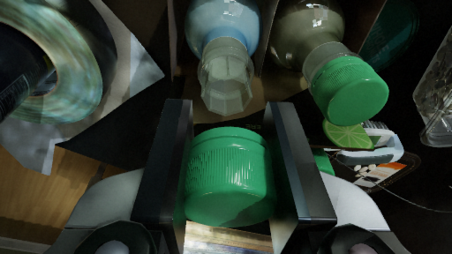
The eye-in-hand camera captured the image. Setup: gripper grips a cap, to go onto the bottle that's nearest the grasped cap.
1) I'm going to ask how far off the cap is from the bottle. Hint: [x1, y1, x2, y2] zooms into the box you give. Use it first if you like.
[130, 20, 320, 210]
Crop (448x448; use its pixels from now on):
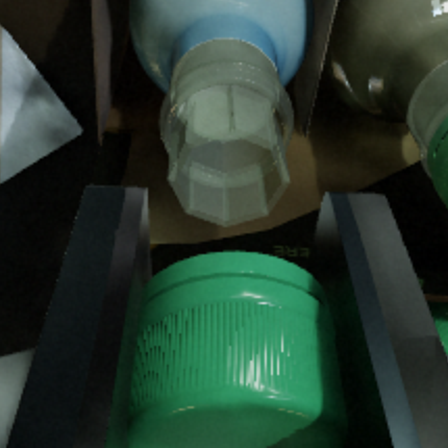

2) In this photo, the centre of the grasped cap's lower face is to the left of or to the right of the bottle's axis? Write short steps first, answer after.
Leading end at (231, 314), bottle at (229, 180)
Gap along the axis ≈ 28.7 mm
Pushed straight on, it lands at (225, 182)
Its miss has a component of 3.7 px to the left
Scale that way ≈ 5.88 px/mm
Offset = 3.7 / 5.88 = 0.6 mm
So: Left

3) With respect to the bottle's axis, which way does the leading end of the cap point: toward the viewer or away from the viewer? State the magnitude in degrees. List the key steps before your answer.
If it were straight, the cap would be seen about 51° from end-on
It's seen about 55° from end-on
Its tail end leans 55 - 51 = 4° away from the viewer, so its leading end points toward the viewer
So: 4 degrees toward

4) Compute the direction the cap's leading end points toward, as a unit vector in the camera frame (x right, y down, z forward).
[-0.01, -0.74, 0.67]

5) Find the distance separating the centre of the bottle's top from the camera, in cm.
9.0 cm

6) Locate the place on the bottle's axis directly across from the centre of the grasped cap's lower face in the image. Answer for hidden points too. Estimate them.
(236, 312)

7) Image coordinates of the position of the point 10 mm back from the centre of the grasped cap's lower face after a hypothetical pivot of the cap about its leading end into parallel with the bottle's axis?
(234, 380)
